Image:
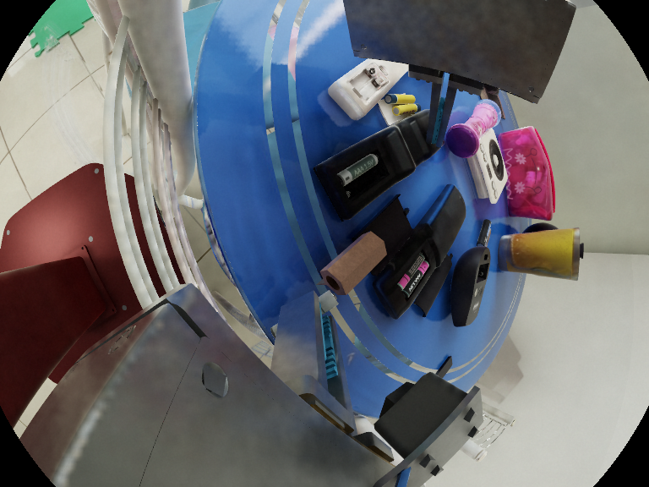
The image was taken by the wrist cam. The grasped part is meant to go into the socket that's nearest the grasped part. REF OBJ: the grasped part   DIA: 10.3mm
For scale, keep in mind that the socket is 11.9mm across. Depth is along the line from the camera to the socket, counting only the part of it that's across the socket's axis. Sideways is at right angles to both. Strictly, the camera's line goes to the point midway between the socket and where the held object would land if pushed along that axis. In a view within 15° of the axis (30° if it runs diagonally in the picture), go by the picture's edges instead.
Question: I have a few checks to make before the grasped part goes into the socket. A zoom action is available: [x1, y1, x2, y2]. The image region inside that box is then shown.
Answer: [290, 250, 390, 350]
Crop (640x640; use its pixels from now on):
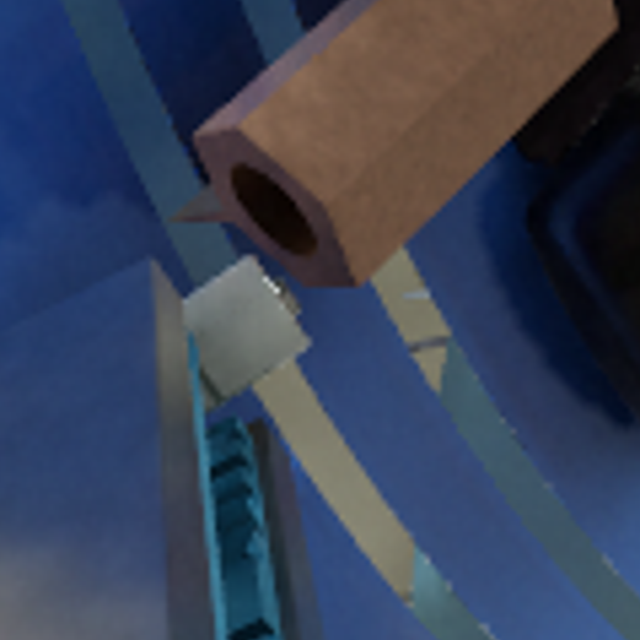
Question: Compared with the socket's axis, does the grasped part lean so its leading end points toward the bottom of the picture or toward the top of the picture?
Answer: down
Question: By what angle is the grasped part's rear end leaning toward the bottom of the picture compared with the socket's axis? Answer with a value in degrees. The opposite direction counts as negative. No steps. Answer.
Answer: -9
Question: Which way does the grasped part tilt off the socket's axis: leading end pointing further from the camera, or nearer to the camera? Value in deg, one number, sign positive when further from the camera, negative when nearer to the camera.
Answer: -19
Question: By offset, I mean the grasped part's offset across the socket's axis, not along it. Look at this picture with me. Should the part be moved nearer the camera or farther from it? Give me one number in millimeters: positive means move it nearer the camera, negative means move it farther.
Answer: -4.4 mm
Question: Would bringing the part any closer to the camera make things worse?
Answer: Yes
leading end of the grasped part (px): [291, 292]
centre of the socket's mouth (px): [272, 211]
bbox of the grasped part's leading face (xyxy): [261, 248, 321, 337]
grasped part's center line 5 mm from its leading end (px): [247, 322]
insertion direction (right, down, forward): [0.70, -0.57, 0.43]
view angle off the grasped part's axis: 89°
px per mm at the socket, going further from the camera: 3.7
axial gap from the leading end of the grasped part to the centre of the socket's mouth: 5.9 mm
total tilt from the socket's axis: 21°
